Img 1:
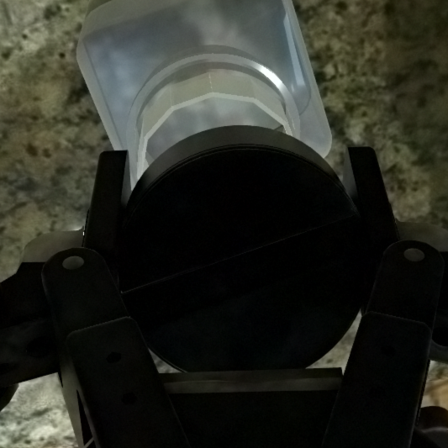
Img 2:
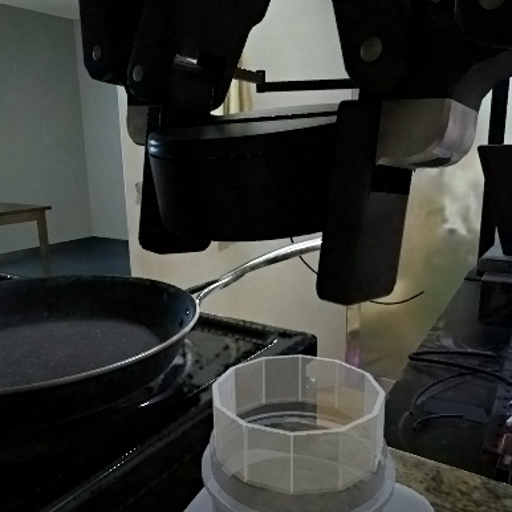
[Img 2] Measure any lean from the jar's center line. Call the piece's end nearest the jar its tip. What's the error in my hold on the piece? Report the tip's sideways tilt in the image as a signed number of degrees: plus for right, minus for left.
5°
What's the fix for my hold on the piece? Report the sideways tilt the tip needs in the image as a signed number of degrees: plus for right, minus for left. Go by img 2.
-5°
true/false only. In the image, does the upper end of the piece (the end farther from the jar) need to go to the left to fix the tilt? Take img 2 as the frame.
false
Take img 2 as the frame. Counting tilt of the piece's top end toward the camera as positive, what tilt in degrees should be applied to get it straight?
-9°
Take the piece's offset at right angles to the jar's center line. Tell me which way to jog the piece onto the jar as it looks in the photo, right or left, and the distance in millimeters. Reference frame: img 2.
Right, 6 millimeters
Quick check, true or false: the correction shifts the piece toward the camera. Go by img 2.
False
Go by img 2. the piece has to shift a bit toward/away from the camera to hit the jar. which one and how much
away, 6 mm
